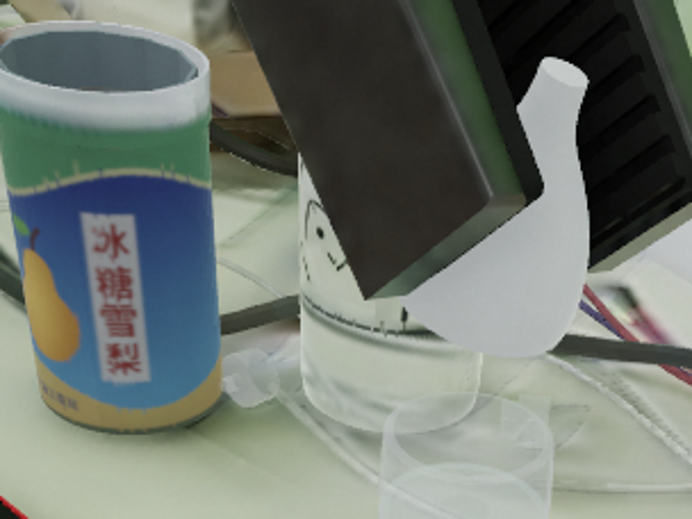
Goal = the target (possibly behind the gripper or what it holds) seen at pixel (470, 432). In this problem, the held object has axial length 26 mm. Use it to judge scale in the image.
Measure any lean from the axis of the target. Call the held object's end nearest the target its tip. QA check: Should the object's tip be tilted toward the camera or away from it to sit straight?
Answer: The tip should be tilted 8° toward the camera.
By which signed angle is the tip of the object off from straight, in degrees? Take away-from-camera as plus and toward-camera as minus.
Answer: +8°
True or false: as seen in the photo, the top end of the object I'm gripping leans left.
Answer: False
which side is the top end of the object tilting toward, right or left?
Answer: right
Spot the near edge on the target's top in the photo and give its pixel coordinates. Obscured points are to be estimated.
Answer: (466,481)
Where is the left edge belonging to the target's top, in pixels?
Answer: (383,423)
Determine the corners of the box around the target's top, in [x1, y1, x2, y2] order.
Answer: [383, 388, 554, 481]
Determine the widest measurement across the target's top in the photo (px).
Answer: 171 px
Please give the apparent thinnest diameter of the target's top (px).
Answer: 92 px
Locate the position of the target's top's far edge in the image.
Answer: (473,388)
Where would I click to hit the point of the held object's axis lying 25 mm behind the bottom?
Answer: (560,82)
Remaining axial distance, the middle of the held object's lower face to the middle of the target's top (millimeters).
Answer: 16.9 mm
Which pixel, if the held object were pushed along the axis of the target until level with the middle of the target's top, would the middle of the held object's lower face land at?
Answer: (467,430)
